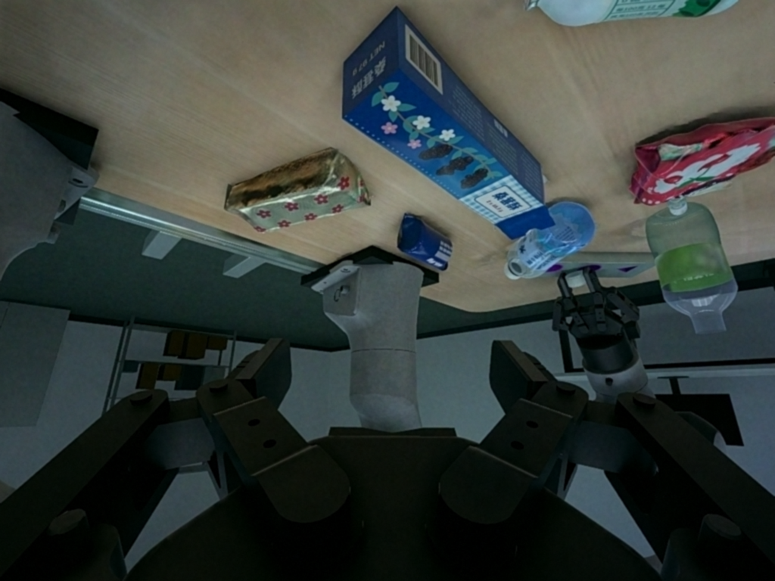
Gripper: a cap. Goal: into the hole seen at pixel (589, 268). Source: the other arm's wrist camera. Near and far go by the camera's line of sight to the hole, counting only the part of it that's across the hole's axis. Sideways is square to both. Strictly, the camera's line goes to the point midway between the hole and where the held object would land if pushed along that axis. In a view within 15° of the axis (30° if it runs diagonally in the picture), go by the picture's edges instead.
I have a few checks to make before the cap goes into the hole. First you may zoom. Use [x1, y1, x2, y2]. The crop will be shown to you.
[520, 240, 620, 340]
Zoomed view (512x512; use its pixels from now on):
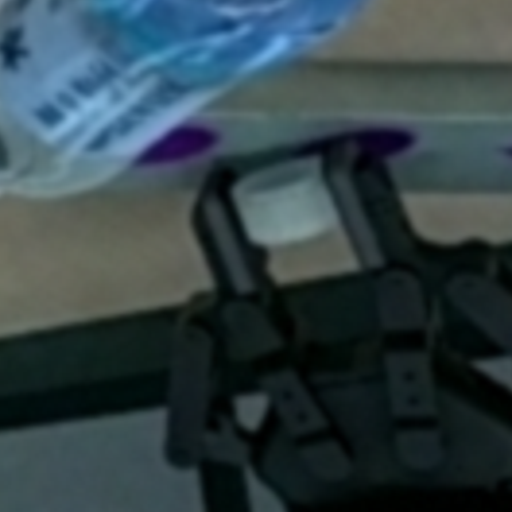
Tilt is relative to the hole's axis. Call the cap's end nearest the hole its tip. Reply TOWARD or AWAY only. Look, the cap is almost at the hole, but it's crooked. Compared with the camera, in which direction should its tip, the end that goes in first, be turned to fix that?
AWAY
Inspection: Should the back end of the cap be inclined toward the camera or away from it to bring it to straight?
The back end should be inclined 34° toward the camera.
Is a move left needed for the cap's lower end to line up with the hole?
no
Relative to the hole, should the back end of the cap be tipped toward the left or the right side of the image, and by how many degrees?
Toward the left side, 8 degrees
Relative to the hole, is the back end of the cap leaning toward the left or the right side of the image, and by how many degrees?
Toward the right side, 8 degrees
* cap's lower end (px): x=281, y=175
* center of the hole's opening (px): x=354, y=148
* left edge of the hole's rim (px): x=297, y=157
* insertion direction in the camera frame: [0.01, -0.95, 0.31]
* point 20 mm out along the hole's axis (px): x=364, y=206
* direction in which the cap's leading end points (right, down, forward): [-0.40, -0.91, -0.12]
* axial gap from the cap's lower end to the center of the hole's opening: 8.8 mm
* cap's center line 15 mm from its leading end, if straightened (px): x=289, y=219
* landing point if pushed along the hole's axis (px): x=277, y=150
